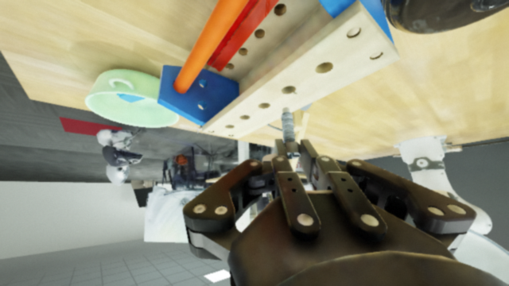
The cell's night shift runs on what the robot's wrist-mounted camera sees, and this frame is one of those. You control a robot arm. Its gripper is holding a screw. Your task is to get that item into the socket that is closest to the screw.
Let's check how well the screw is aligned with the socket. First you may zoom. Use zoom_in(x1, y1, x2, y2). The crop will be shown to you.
zoom_in(220, 60, 320, 160)
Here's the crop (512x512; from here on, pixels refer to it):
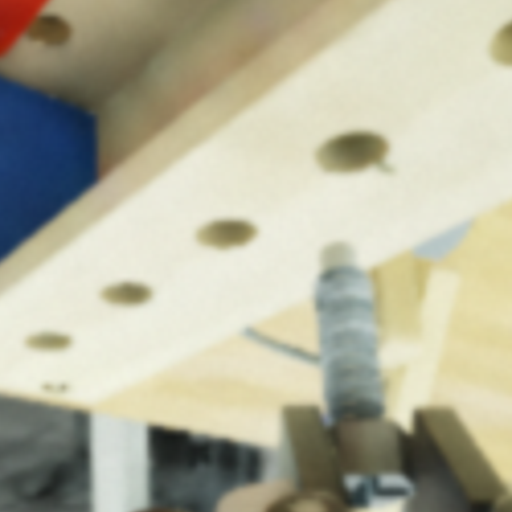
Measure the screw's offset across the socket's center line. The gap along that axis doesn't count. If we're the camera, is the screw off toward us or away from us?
away from us
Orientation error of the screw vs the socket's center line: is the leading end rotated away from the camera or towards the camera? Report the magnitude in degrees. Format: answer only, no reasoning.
9° away
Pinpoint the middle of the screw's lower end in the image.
[337, 251]
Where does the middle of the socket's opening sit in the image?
[352, 153]
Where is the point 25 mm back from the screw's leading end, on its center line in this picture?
[350, 361]
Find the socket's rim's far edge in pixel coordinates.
[353, 172]
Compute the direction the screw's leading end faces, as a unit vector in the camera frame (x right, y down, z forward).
[-0.02, -0.91, 0.42]
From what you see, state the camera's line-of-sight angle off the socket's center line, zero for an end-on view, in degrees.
58
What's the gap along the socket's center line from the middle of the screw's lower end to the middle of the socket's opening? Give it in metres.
0.0185 m
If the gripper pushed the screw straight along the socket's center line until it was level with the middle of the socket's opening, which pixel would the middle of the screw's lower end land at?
[329, 169]
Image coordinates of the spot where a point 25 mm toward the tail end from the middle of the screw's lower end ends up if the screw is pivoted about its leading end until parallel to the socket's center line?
[348, 370]
